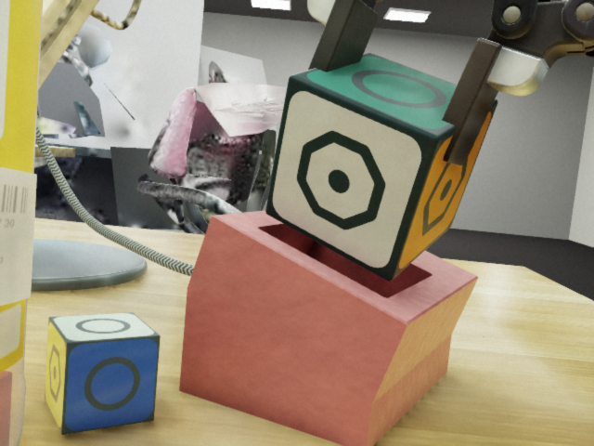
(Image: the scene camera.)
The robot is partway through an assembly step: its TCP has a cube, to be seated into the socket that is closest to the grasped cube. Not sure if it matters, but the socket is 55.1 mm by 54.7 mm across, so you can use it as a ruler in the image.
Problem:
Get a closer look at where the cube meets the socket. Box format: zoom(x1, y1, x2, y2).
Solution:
zoom(130, 0, 460, 330)
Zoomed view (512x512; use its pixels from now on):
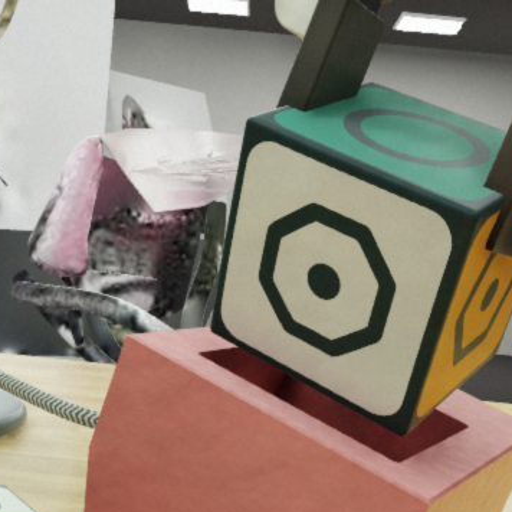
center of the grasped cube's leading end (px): x=357, y=343
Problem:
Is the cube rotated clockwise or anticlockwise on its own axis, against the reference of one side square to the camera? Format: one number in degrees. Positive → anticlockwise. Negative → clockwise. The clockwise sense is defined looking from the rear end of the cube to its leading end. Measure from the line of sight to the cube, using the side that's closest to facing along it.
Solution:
-22.6
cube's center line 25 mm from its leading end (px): x=383, y=253
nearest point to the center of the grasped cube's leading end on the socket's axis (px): x=359, y=344
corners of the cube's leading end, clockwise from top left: x=206, y=332, x=323, y=269, x=498, y=354, x=402, y=441
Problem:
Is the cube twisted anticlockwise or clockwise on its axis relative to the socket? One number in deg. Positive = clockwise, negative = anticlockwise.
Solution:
0.8
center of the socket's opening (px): x=340, y=391
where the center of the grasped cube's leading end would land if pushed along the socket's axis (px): x=338, y=390
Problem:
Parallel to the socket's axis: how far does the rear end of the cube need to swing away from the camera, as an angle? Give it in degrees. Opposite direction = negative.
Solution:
17.3
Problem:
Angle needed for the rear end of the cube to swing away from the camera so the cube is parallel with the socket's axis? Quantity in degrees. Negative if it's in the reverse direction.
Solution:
17.3
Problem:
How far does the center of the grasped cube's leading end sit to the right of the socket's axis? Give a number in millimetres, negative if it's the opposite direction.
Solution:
-0.5
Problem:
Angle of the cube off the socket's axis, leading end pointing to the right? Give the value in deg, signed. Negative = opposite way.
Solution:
5.5
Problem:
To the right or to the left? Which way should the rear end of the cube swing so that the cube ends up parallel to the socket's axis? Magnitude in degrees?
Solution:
5.5° right
